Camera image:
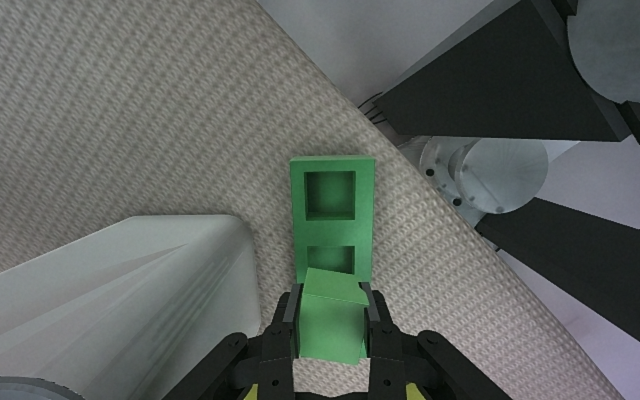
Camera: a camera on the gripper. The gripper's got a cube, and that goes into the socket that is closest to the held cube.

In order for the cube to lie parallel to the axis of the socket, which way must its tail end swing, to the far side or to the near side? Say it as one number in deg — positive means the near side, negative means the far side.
-8
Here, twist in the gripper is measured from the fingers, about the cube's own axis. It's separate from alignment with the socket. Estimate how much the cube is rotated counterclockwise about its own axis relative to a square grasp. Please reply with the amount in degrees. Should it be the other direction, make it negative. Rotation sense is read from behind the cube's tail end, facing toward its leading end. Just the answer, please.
-11
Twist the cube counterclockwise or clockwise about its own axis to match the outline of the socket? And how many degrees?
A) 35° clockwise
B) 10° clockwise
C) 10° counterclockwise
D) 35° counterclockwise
C
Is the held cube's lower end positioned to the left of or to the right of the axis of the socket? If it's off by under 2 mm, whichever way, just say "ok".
ok
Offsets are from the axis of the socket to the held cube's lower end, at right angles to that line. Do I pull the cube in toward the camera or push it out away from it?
Pull it in toward the camera, 2.1 mm.
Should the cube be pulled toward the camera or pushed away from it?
pulled
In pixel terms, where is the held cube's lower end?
(330,296)
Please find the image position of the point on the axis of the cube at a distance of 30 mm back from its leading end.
(330,323)
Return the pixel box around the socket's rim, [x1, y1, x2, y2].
[306, 245, 354, 287]
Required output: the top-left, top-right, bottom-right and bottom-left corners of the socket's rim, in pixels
(306,246), (354,245), (354,287), (308,287)
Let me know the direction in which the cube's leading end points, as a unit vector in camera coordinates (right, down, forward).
[0.04, -0.12, 0.99]
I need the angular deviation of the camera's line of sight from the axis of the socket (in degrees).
30°
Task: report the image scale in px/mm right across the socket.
1.2
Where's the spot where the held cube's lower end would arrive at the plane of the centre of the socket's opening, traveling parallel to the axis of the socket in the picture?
(330,269)
